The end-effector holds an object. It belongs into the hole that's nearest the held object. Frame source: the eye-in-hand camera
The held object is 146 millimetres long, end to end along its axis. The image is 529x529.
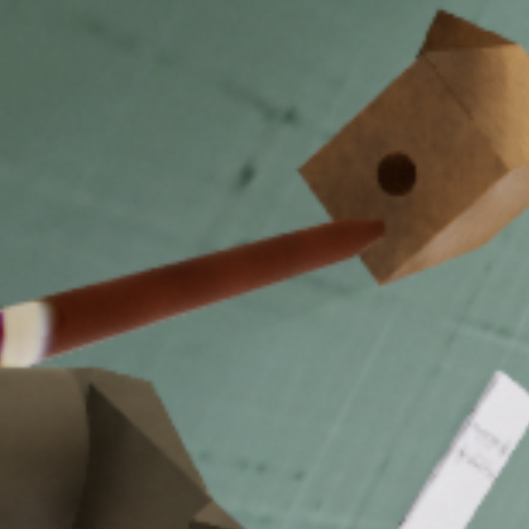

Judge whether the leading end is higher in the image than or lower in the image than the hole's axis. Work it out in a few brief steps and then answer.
Leading end at (376, 229), hole at (396, 174)
Gap along the axis ≈ 6.4 mm
Pushed straight in, it lands at (393, 224)
Its miss has a component of 46.9 px toward the bottom of the picture
Scale that way ≈ 5.81 px/mm
Offset = 46.9 / 5.81 = 8.1 mm
Answer: lower

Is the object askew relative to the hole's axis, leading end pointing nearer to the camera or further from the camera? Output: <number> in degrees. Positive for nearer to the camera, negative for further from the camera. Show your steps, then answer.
If it were straight, the object would be seen about 28° from end-on
It's seen about 27° from end-on
Its back end leans 28 - 27 = 1° nearer to the camera, so its leading end points further from the camera
Answer: -1

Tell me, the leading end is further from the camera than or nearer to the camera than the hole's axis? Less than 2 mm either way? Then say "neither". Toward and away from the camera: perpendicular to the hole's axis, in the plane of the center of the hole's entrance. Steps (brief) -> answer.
Leading end at (376, 229), hole at (396, 174)
Gap along the axis ≈ 6.4 mm
Pushed straight in, it lands at (393, 224)
Its miss has a component of 15.6 px further from the camera
Scale that way ≈ 5.15 px/mm
Offset = 15.6 / 5.15 = 3.0 mm
Answer: further

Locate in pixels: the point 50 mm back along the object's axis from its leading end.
(219, 278)

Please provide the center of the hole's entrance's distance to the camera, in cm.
27.0 cm

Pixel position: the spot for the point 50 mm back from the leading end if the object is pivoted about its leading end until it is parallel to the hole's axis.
(216, 279)
